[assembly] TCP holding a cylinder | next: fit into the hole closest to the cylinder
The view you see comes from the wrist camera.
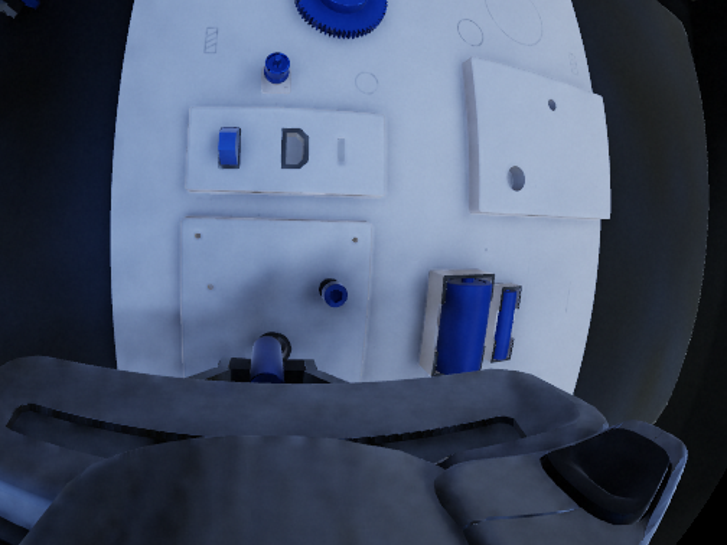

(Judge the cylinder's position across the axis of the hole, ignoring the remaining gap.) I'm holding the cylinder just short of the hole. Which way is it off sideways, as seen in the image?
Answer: Left.
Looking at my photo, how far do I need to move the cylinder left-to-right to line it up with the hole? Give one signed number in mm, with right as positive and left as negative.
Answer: +4 mm
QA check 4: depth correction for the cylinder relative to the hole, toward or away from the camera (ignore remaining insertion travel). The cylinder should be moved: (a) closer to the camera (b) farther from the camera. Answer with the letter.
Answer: b
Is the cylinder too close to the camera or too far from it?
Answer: Too close
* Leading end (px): (266, 348)
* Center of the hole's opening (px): (273, 349)
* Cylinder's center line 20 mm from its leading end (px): (266, 362)
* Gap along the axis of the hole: 8 mm
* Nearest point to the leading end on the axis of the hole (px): (273, 354)
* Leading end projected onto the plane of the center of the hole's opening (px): (266, 343)
